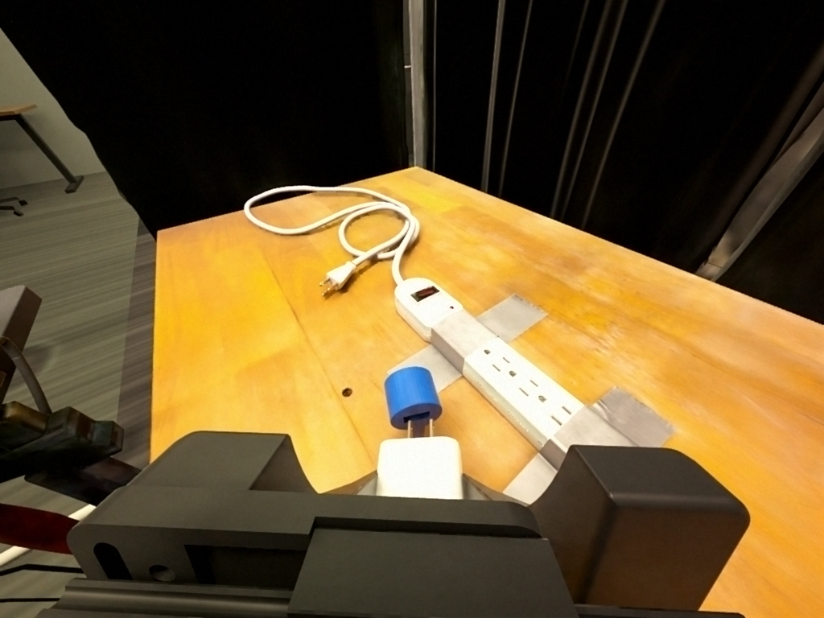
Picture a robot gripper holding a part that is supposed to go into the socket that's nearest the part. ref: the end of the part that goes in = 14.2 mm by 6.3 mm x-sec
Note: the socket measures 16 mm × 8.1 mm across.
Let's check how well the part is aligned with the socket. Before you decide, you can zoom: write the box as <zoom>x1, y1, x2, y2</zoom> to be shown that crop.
<zoom>370, 400, 480, 510</zoom>
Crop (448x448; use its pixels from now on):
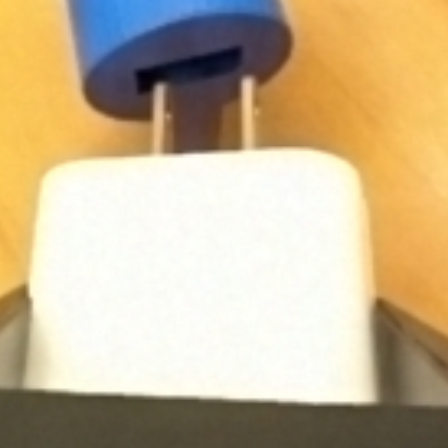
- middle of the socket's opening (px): (189, 70)
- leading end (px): (207, 83)
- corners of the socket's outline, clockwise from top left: (134, 70), (243, 45), (242, 70), (137, 95)
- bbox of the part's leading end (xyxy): [155, 69, 259, 96]
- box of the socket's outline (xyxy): [134, 45, 243, 95]
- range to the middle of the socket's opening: 17.2 cm
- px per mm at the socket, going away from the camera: 3.0
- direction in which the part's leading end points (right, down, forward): [0.04, -0.66, 0.75]
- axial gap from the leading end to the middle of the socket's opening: 2.3 mm
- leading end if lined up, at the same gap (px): (193, 85)
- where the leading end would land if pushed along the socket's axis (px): (203, 68)
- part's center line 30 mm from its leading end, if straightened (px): (265, 312)
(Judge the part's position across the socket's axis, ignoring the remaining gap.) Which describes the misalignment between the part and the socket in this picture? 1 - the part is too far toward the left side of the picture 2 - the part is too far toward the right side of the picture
2
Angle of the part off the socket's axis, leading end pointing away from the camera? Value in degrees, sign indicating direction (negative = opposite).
4
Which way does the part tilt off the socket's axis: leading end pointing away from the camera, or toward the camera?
away
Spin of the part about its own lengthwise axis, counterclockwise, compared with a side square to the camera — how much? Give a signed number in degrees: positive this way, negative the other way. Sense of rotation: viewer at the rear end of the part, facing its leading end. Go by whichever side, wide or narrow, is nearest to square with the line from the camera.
12
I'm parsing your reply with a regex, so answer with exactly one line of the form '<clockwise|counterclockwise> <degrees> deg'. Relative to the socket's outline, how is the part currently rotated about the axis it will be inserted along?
counterclockwise 11 deg
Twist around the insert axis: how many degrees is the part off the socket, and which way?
11°, counterclockwise
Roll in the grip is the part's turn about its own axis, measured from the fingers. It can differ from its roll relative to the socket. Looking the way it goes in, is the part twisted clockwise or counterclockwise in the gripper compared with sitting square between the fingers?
It's twisted counterclockwise in the gripper.
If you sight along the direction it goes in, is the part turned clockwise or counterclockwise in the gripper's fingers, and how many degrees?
Counterclockwise, 13 degrees
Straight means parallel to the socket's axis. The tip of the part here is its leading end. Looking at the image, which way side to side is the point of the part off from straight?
Right
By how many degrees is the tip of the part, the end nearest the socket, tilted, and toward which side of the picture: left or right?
15° to the right
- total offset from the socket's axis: 2.2 mm
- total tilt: 15 degrees
